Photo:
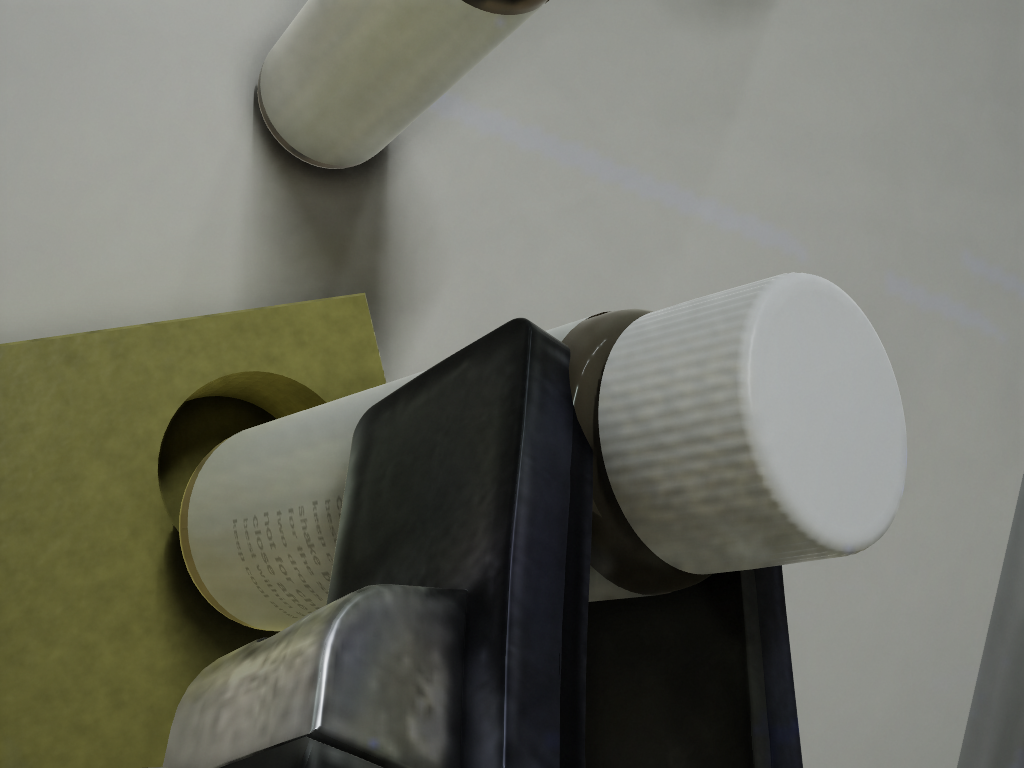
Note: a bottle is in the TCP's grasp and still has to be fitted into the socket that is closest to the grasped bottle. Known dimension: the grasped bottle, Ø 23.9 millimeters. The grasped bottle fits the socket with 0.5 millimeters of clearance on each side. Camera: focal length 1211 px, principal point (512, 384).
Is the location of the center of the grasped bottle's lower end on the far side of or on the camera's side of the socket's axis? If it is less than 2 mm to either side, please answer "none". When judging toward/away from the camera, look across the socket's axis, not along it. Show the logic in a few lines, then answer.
Leading end at (264, 529), socket at (260, 470)
Gap along the axis ≈ 4.6 mm
Pushed straight in, it lands at (252, 533)
Its miss has a component of 27.5 px towards the camera
Scale that way ≈ 7.98 px/mm
Offset = 27.5 / 7.98 = 3.4 mm
=> Camera's side
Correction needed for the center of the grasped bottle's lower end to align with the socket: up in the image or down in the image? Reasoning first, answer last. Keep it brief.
Leading end at (264, 529), socket at (260, 470)
Gap along the axis ≈ 4.6 mm
Pushed straight in, it lands at (252, 533)
Its miss has a component of 56.6 px down in the image
Scale that way ≈ 8.2 px/mm
Offset = 56.6 / 8.2 = 6.9 mm
=> Up
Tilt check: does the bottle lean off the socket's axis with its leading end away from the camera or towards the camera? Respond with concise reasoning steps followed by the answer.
Leading end at (264, 529)
50 mm back along its center line: (564, 466)
If it were straight, that would be at (454, 478)
The difference has a component of 115.9 px away from the camera
At about 10.09 px/mm, that's 115.9 / 10.09 = 11.5 mm
Its rear end leans asin(11.5 / 50) = 13° that way, so its leading end points towards the camera
=> Towards
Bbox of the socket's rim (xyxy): [157, 371, 355, 572]
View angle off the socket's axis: 19°
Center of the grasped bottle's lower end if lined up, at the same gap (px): (272, 465)
